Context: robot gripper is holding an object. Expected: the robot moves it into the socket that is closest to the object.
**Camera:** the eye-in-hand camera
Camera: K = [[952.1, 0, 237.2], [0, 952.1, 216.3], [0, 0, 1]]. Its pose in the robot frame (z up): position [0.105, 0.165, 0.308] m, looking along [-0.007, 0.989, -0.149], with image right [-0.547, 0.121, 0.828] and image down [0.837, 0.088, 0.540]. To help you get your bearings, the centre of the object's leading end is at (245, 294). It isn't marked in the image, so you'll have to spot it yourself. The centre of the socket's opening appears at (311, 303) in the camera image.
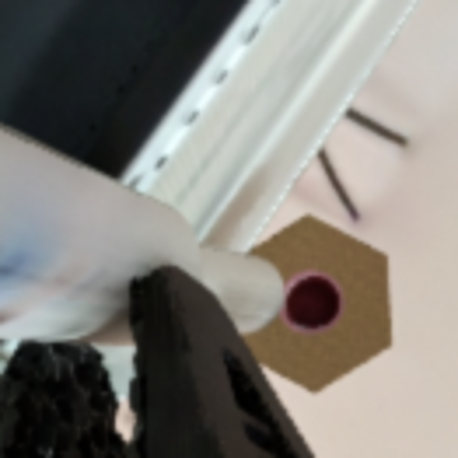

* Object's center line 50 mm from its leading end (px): (132, 265)
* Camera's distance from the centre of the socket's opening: 33.2 cm
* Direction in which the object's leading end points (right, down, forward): [0.36, 0.17, 0.92]
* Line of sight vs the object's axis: 21°
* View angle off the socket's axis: 3°
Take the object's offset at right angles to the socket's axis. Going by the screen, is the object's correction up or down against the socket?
The correction is down on the screen.
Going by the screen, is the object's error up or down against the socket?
The error is up on the screen.
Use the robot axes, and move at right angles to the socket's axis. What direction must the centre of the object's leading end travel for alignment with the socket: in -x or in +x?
-x
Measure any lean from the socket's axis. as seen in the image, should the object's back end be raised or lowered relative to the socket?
it should be lowered.
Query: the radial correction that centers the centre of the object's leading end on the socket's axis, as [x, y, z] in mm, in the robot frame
[-2.1, 0.0, 6.9]
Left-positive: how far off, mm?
7.0 mm
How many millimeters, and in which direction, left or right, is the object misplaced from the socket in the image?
7.0 mm, left
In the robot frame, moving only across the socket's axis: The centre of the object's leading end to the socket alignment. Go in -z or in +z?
+z
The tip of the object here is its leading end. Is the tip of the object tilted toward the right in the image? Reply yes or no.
yes
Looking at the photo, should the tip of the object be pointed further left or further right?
It should be pointed further left.
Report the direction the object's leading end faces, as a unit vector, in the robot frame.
[-0.06, 0.97, 0.25]
